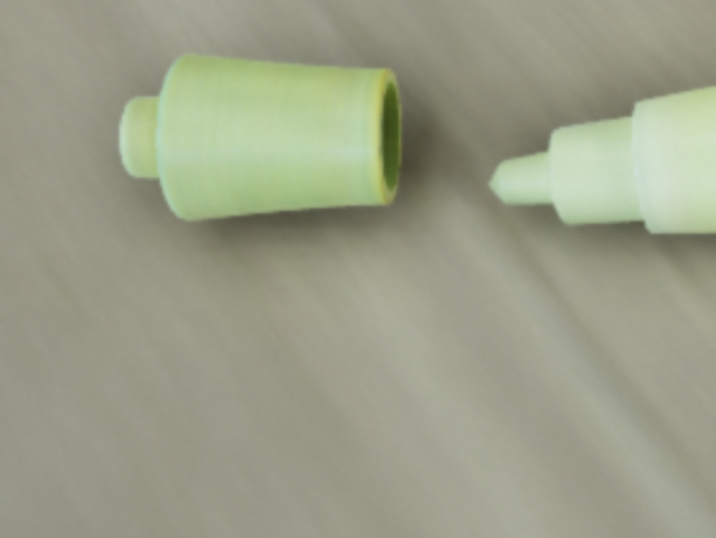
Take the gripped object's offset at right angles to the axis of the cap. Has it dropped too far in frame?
Yes
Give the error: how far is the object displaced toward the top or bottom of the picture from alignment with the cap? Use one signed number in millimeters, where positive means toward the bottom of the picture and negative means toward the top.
+5.8 mm
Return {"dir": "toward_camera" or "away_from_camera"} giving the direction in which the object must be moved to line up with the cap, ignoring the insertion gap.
{"dir": "toward_camera"}
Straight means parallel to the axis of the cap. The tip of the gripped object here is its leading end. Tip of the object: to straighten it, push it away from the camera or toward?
Toward
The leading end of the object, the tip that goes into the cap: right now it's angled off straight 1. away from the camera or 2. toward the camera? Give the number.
1
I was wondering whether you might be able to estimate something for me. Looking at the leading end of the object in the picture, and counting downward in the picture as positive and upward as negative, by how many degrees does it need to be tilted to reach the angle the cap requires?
-6°
